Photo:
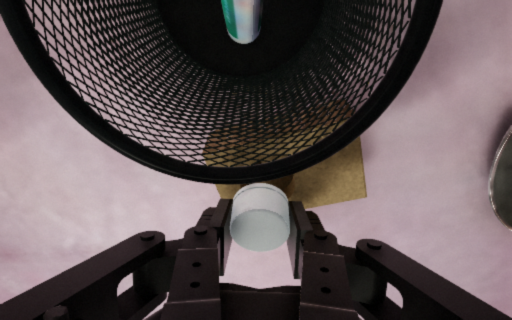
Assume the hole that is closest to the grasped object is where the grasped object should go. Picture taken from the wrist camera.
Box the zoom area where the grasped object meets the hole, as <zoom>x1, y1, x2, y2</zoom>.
<zoom>190, 140, 300, 250</zoom>
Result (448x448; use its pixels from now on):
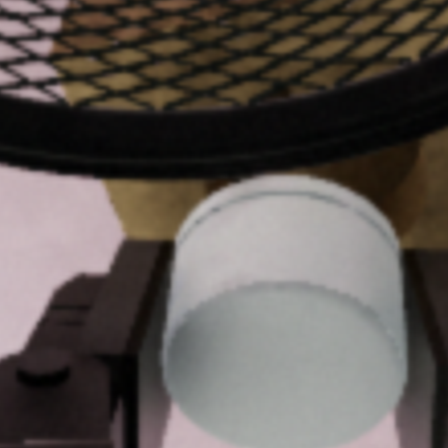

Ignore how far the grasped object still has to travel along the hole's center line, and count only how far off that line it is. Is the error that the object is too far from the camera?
Yes

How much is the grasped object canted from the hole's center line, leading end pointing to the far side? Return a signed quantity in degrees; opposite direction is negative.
-2
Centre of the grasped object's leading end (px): x=287, y=264
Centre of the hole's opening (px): x=316, y=181
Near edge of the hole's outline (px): x=318, y=85
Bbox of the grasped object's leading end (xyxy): [173, 173, 401, 347]
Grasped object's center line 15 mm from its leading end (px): x=284, y=349
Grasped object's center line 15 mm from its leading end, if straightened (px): x=284, y=345
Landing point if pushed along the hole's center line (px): x=288, y=215
